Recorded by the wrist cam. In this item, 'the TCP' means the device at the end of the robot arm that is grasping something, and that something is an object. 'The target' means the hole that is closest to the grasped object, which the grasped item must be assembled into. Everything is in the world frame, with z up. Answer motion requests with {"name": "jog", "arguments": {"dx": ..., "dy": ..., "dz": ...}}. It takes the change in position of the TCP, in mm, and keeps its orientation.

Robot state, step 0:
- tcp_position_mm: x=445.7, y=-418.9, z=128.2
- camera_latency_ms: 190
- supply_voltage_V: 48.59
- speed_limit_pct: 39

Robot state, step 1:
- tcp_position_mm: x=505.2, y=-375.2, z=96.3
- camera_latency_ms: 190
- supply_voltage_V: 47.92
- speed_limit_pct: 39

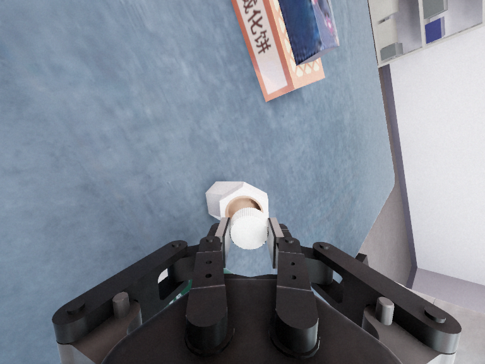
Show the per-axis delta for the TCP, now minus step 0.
x=59.5, y=43.7, z=-31.9
